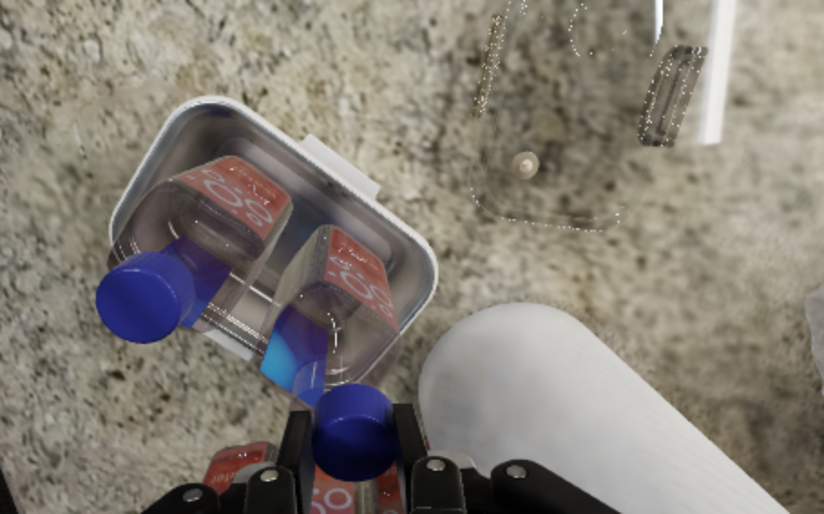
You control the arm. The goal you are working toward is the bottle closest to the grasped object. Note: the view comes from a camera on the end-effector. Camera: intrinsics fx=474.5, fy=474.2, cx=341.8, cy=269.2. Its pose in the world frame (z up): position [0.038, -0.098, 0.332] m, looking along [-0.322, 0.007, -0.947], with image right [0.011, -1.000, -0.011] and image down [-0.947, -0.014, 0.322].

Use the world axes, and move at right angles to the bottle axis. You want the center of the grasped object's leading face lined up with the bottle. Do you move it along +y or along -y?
+y
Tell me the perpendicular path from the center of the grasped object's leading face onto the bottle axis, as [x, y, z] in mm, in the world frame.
[-3.6, 12.5, 0.0]
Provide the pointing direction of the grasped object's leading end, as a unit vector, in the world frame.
[0.06, 0.01, -1.00]
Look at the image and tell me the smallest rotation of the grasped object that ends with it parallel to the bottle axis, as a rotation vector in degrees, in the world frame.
[-1, 4, 0]
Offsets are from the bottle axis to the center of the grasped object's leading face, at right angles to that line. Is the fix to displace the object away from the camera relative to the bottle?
Yes
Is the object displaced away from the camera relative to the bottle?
No
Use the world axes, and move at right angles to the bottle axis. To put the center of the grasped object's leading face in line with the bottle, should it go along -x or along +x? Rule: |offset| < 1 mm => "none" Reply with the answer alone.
-x
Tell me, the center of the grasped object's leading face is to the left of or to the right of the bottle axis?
right
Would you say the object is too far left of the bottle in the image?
No
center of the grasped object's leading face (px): x=353, y=418
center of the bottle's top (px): x=320, y=416
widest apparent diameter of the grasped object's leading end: 83 px
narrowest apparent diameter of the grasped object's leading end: 67 px
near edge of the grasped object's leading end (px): x=355, y=383
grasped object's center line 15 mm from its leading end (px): x=354, y=447
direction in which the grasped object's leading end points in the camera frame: [0.00, -0.38, 0.92]
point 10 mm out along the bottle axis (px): x=319, y=433
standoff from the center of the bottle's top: 6 mm
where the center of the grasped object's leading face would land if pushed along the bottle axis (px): x=353, y=408
